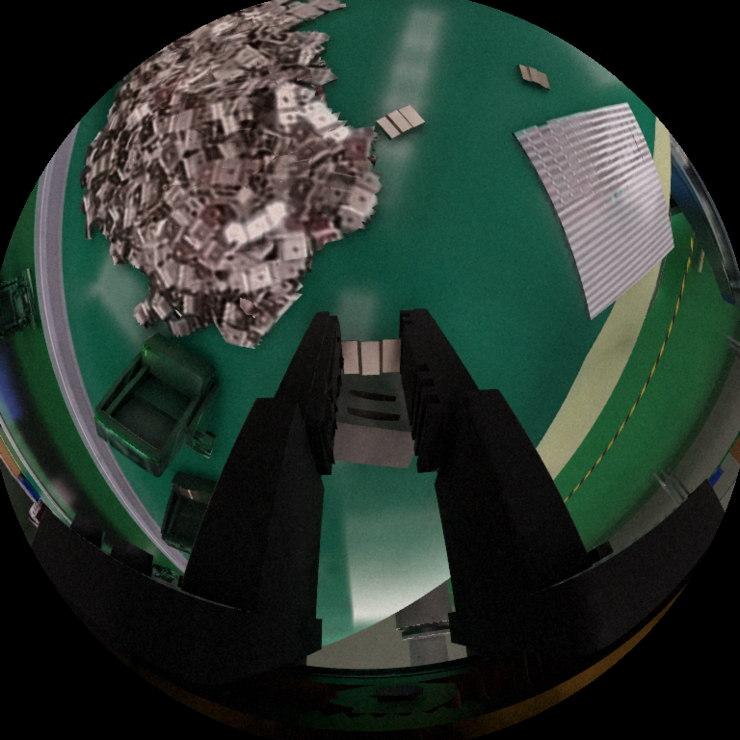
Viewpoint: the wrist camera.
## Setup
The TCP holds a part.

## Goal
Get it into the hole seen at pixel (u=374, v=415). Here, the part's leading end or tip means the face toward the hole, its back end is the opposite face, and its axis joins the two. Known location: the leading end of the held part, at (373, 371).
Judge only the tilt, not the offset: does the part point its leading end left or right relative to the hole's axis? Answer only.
Right
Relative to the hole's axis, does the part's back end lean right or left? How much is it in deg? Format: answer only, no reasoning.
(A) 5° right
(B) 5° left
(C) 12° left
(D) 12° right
C
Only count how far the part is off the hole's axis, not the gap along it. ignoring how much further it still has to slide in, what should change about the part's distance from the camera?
make it farther
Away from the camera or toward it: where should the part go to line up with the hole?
Away from it
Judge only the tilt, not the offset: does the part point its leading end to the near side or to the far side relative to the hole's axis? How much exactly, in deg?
Far side, 8°
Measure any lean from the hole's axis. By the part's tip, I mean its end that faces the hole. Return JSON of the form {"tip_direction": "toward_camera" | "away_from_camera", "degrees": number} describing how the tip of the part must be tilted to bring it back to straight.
{"tip_direction": "toward_camera", "degrees": 8}
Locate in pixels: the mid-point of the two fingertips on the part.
(372, 337)
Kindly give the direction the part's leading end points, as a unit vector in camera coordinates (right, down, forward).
[0.03, 0.83, 0.55]
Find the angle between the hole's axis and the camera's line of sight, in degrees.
54°
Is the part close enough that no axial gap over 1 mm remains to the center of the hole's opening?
No
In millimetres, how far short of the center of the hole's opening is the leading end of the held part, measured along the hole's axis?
19 mm
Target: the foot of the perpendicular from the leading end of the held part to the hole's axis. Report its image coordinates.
(387, 364)
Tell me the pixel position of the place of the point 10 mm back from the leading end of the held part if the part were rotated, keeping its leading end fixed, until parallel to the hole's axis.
(381, 338)
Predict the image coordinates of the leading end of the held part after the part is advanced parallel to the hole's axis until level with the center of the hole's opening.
(360, 425)
